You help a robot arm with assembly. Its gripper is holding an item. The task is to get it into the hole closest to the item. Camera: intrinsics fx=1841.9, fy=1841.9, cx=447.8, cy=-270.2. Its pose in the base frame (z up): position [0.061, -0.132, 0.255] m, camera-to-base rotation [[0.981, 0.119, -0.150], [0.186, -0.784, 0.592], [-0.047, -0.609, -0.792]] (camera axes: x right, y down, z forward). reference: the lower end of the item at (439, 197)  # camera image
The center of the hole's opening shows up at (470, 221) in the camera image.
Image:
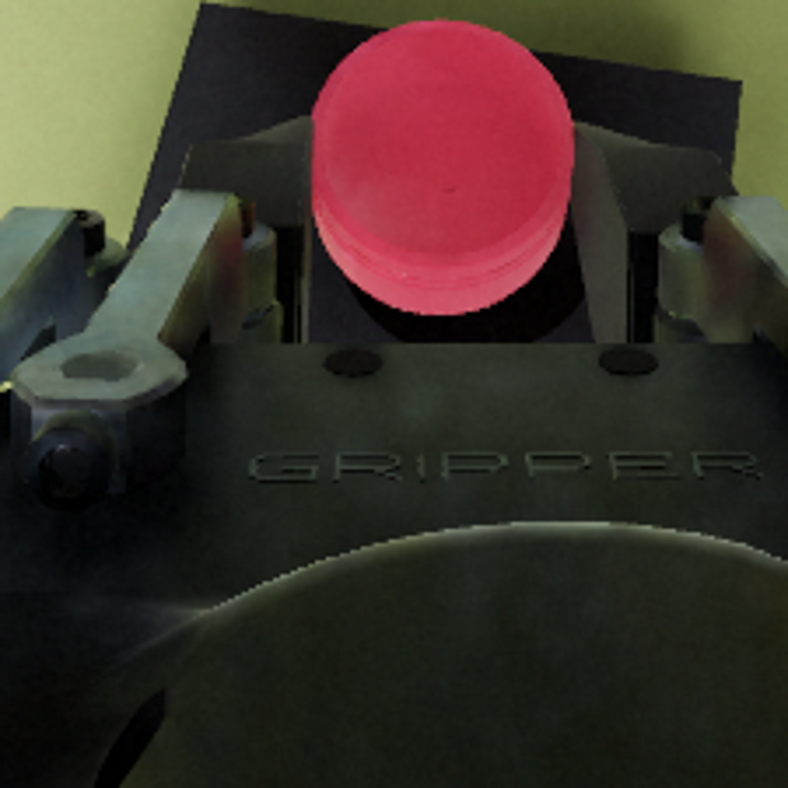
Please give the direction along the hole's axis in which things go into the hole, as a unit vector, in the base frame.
[0.00, 0.00, -1.00]
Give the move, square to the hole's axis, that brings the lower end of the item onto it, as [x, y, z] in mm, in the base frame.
[3.7, 0.2, 0.0]
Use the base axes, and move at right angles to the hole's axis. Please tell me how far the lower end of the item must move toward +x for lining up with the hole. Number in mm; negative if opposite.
+3.7
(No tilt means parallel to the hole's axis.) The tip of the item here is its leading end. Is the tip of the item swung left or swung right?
It's swung left.
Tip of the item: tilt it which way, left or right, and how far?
3.8° to the right
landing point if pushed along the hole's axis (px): (441, 218)
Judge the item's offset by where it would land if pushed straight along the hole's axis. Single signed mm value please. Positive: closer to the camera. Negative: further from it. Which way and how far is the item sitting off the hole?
-0.9
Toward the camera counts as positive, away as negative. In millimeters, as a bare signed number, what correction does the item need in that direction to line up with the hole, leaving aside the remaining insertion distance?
0.9
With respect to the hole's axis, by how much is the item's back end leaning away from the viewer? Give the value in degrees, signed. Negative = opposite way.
-1.2
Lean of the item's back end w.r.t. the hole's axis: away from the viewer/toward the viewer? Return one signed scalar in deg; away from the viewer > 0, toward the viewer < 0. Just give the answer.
-1.2
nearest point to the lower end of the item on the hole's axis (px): (468, 200)
